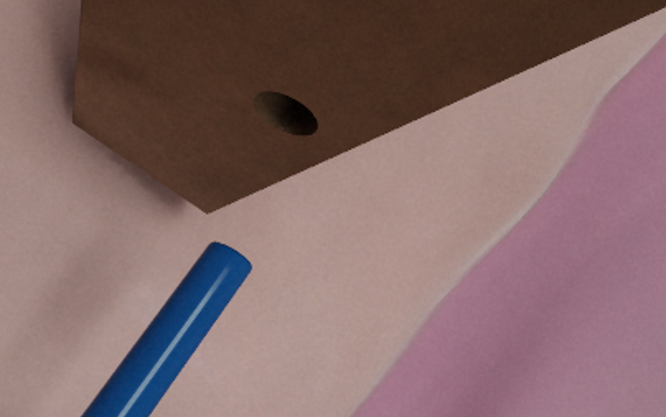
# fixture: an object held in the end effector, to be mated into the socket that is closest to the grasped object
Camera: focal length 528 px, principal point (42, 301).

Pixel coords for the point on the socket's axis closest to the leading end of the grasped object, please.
(207, 226)
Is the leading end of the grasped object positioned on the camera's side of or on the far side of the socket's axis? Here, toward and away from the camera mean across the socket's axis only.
Far side
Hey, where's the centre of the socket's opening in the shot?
(284, 114)
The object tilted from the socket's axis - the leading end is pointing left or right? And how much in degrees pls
Right, 1.0°
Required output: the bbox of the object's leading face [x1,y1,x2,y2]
[211, 238, 254, 267]
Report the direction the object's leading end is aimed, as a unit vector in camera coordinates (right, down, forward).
[0.58, -0.82, -0.04]
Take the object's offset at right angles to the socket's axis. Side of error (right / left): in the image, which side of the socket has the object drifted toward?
Right
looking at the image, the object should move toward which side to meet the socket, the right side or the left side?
the left side
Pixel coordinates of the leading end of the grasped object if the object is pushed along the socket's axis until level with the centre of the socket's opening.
(305, 148)
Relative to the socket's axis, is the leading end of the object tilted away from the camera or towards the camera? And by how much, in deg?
Away, 0.6°
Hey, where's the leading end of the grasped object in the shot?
(232, 253)
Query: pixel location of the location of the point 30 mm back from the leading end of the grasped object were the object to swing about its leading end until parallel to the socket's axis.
(137, 390)
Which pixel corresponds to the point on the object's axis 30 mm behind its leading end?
(135, 388)
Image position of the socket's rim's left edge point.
(253, 97)
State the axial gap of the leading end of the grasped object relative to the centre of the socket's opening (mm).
22.2 mm
